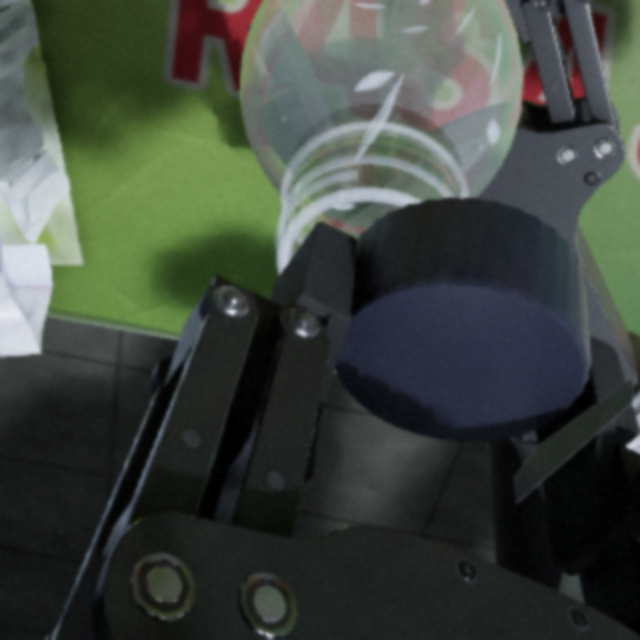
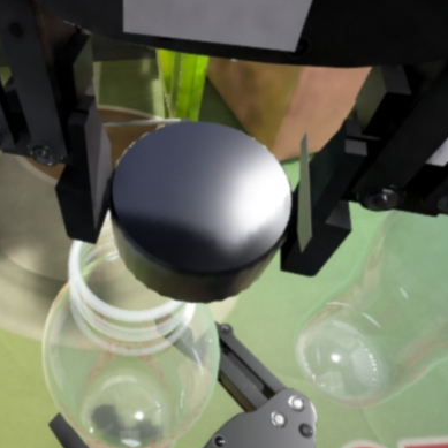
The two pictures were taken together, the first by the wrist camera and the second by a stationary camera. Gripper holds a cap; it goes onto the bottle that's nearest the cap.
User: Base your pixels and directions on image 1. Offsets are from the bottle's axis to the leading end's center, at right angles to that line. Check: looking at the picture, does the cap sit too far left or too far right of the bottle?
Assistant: Too far right
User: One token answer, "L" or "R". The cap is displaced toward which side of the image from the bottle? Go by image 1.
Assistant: R
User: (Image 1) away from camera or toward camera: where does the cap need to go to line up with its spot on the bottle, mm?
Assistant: away from camera, 1 mm
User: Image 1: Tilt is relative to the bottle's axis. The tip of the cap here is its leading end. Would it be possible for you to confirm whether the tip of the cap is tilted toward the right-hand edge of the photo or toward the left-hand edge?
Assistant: It is tilted toward the right-hand edge.
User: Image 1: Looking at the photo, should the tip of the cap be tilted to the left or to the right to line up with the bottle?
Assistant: To the left.
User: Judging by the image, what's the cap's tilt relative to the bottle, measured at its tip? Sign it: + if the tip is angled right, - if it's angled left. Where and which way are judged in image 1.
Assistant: 4°
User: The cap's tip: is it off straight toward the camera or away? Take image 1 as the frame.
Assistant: Toward, by 6°.
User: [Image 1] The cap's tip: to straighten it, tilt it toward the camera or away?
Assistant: Away, by 6°.
